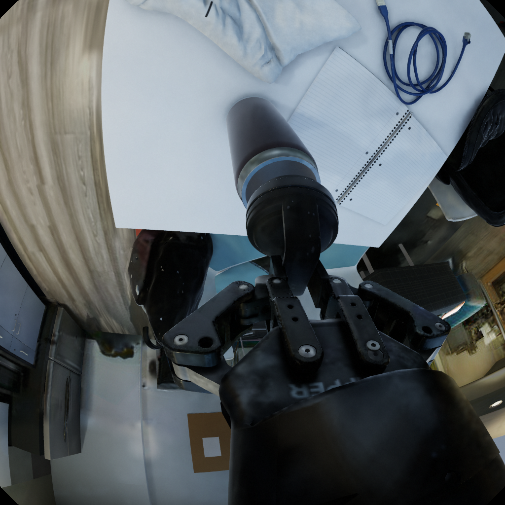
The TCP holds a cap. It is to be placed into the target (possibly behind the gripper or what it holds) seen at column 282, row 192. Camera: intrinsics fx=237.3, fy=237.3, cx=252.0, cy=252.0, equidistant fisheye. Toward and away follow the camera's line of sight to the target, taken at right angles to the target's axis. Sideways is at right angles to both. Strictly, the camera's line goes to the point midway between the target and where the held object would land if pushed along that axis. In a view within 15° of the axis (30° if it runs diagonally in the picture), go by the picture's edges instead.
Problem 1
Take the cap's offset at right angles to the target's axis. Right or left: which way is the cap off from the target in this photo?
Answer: It's off to the right.
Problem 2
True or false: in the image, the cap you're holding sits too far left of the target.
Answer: False
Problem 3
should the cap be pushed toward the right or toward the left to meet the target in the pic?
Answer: toward the left
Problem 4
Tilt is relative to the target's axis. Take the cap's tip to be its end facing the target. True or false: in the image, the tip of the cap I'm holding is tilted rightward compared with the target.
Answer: True
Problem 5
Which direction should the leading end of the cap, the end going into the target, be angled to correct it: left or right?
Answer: left
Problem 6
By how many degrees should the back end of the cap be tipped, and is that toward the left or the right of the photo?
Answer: 12°, toward the right.
